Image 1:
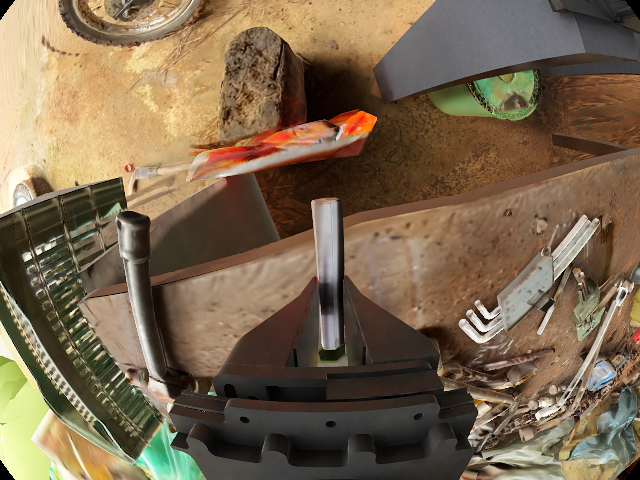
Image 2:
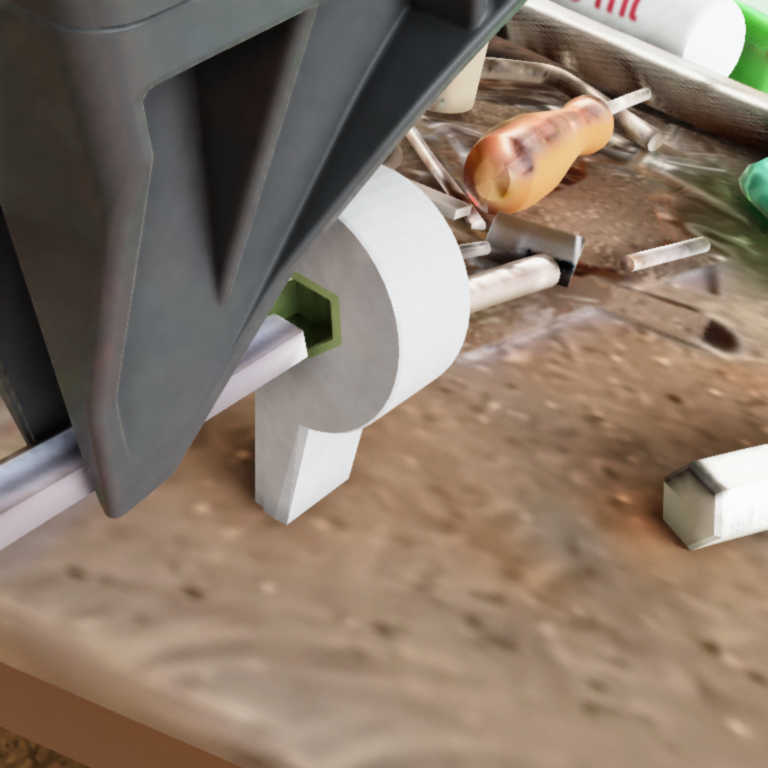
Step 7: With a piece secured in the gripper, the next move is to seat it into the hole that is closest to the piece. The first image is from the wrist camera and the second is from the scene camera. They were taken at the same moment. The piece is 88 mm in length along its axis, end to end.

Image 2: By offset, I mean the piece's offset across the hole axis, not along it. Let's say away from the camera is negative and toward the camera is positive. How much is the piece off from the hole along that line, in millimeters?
-2 mm
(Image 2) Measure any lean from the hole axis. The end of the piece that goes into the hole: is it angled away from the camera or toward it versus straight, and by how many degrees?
Toward the camera, 2.0°
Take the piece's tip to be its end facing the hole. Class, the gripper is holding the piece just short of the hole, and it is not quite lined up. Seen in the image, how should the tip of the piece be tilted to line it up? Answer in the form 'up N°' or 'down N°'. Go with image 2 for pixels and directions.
down 2.4°
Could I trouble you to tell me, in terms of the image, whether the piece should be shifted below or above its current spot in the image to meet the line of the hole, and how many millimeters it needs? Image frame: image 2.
Above, 2 mm
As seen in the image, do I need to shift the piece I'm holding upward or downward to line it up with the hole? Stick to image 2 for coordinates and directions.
upward
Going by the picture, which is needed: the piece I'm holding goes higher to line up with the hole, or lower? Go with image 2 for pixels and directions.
higher
